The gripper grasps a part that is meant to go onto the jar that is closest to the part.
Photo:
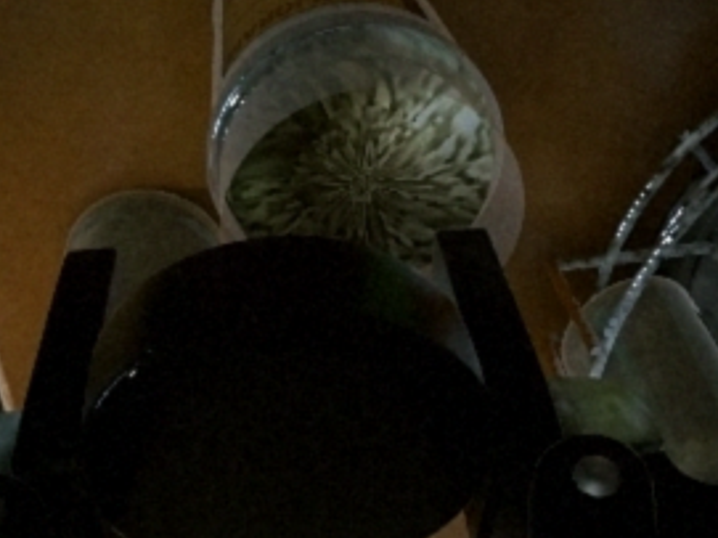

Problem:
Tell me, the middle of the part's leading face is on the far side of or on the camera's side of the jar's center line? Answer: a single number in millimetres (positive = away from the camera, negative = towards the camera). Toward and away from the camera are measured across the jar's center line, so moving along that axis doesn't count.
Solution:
+6.9

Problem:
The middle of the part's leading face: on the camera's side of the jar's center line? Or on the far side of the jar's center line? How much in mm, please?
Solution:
6.9 mm to the far side

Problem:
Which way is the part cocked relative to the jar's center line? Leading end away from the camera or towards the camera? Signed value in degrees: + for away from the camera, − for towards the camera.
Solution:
+1

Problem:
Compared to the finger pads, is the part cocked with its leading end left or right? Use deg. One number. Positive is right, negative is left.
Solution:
-2
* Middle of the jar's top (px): (363, 182)
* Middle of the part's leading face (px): (283, 393)
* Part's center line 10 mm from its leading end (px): (289, 460)
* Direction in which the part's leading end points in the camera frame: [-0.07, -0.59, 0.80]
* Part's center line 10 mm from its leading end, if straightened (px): (289, 461)
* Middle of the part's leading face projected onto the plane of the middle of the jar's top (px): (269, 239)
